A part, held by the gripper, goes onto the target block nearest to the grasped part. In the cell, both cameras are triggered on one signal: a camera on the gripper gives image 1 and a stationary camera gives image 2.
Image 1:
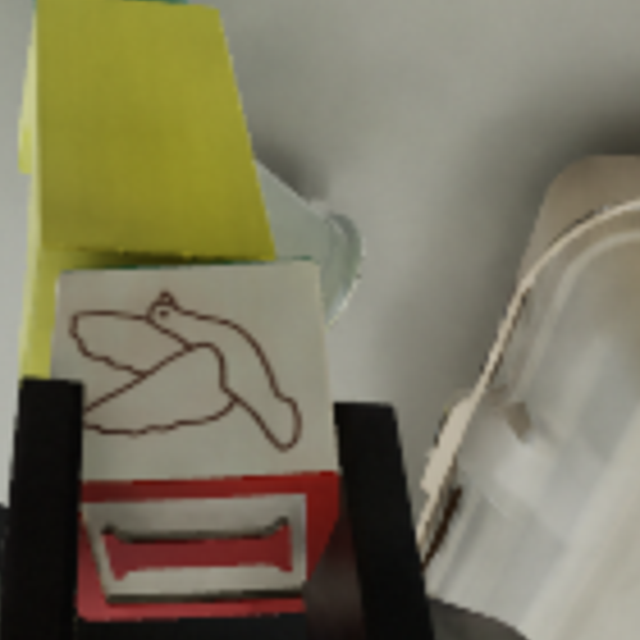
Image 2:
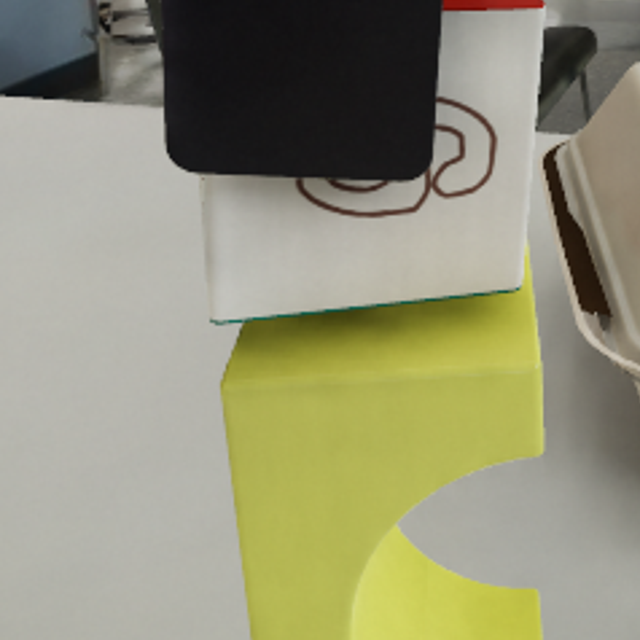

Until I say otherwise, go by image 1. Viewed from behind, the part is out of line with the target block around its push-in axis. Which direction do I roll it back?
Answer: Clockwise
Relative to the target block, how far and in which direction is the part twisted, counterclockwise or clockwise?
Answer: It's twisted 14° counterclockwise.
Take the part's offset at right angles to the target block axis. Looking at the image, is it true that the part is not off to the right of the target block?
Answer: No
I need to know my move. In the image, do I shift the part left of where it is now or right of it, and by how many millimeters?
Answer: Left of it, 6 mm
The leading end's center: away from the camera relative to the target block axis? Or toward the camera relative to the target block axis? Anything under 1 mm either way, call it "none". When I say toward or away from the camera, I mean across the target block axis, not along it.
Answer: Toward
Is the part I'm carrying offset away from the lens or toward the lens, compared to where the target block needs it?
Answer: It's offset toward the lens.
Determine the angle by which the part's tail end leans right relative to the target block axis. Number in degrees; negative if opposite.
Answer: -7
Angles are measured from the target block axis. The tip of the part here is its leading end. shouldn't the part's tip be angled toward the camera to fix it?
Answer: no
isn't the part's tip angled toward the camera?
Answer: yes
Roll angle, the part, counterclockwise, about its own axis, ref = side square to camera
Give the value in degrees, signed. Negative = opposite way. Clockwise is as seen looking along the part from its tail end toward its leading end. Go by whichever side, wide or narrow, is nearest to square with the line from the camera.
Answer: 4
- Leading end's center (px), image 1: x=195, y=345
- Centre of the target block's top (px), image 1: x=144, y=339
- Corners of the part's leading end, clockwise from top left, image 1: x=56, y=268, x=317, y=256, x=319, y=410, x=89, y=421
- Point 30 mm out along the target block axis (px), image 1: x=169, y=529
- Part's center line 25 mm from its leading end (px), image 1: x=198, y=518
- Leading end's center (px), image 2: x=350, y=229
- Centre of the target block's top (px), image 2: x=391, y=294
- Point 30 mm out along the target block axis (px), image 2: x=373, y=11
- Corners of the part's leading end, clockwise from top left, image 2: x=198, y=176, x=454, y=158, x=524, y=291, x=208, y=326
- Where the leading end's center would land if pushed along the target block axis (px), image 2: x=353, y=273
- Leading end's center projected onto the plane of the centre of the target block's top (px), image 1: x=190, y=317
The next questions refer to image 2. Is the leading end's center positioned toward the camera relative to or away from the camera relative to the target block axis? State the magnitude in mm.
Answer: Away, 6 mm
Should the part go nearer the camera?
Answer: Yes
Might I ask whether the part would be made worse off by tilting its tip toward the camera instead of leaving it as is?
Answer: No
